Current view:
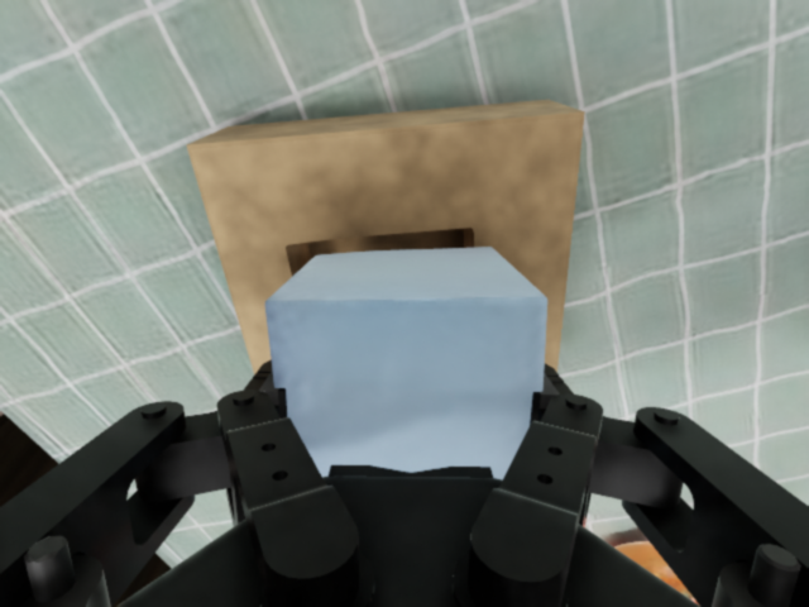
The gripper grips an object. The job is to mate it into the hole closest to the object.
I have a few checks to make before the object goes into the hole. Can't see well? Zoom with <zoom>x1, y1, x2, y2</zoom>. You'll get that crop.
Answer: <zoom>180, 140, 580, 540</zoom>
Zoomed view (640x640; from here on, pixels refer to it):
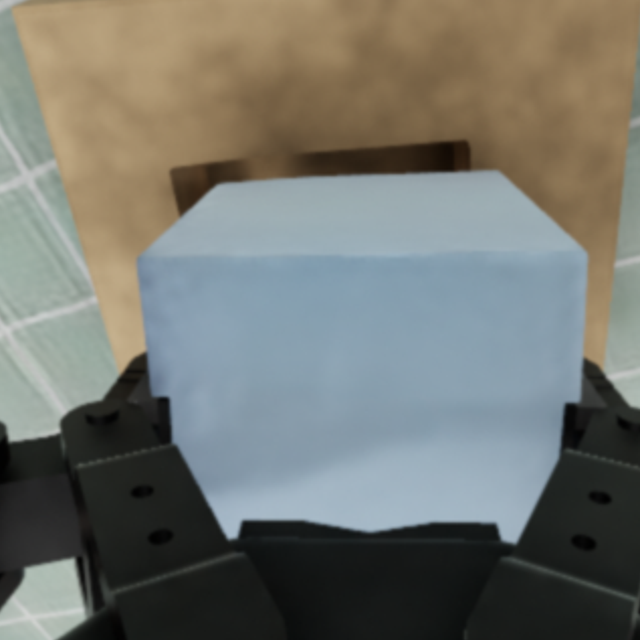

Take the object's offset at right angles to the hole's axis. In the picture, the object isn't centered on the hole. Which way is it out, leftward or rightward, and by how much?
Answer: Rightward, 7.5 mm

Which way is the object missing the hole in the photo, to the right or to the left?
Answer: It's missing it to the right.

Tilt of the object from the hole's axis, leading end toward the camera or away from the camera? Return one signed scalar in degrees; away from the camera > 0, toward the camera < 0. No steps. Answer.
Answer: 14

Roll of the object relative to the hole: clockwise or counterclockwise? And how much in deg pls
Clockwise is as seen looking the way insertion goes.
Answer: clockwise, 3 degrees

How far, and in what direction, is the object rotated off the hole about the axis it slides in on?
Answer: 3 degrees clockwise

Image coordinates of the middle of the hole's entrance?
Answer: [333, 286]

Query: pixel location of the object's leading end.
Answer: [361, 314]

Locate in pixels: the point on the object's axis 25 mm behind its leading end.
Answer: [362, 353]

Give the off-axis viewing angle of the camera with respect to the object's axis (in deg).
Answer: 20 degrees

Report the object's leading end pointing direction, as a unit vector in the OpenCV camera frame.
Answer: [0.00, -0.27, 0.96]

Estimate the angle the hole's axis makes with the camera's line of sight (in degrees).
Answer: 31 degrees

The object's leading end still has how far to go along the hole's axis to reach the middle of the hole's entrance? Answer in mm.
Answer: 13.2 mm

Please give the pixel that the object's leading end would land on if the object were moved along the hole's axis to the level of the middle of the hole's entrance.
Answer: [361, 288]

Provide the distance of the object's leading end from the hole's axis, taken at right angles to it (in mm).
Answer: 7.5 mm
